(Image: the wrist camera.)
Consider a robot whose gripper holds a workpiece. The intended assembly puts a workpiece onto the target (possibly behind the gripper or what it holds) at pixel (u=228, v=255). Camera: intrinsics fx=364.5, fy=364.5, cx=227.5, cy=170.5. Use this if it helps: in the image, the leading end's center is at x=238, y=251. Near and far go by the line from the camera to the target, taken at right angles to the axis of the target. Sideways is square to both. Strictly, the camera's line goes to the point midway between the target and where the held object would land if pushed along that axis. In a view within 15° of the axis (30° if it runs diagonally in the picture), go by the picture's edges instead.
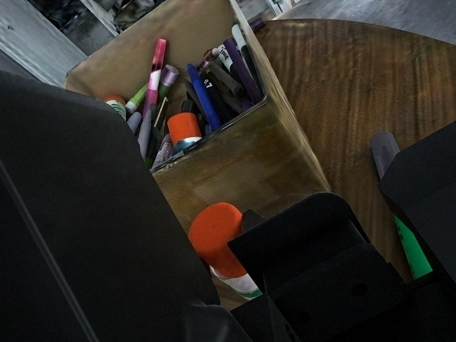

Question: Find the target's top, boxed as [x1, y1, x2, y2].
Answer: [208, 233, 249, 279]

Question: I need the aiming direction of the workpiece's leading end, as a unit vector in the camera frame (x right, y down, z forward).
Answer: [0.49, 0.59, 0.64]

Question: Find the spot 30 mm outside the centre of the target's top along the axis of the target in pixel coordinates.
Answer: x=192, y=230

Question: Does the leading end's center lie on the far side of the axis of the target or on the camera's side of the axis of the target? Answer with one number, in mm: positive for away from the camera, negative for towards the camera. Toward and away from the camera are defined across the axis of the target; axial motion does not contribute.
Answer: -6

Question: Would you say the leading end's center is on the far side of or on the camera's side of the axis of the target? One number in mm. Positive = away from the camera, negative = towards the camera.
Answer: -6

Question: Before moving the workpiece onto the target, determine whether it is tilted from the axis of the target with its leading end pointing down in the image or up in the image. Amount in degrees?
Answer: down, 4°

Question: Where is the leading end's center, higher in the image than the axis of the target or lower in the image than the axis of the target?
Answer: higher
